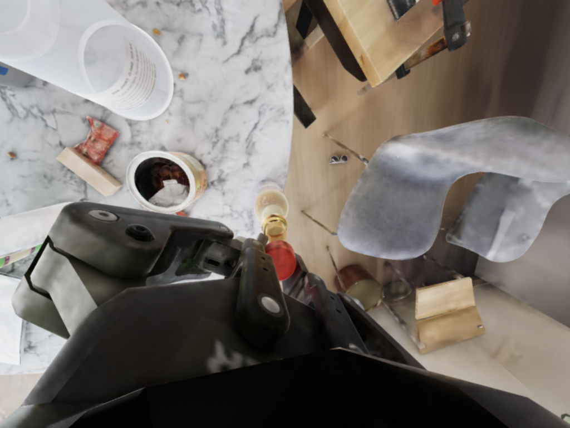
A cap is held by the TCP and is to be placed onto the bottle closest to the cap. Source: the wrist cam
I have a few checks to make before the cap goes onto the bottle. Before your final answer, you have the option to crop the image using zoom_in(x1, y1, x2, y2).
zoom_in(240, 200, 340, 300)
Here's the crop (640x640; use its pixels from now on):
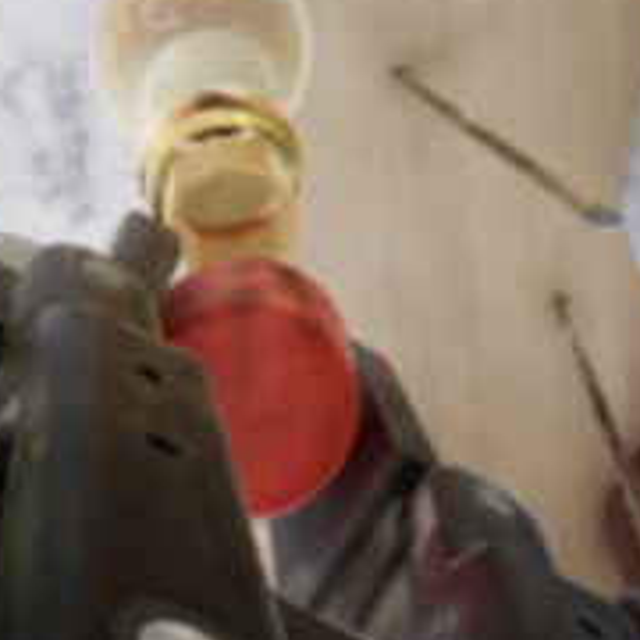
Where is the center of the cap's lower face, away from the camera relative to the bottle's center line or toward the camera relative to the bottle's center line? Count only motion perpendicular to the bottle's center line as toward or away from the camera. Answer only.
Away
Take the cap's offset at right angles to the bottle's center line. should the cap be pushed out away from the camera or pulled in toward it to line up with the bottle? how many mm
pulled in toward the camera, 0.9 mm
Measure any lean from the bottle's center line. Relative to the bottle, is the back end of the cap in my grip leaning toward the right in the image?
No
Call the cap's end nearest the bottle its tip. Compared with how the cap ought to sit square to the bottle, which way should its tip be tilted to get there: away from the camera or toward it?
Toward it
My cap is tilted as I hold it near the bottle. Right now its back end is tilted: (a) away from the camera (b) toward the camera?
b
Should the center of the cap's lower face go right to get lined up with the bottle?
Yes
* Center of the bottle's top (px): (232, 222)
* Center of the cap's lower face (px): (244, 358)
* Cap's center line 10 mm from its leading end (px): (244, 400)
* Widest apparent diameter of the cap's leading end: 212 px
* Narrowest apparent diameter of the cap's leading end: 199 px
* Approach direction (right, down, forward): [-0.13, -0.31, 0.94]
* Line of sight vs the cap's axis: 26°
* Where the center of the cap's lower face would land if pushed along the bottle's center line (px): (223, 229)
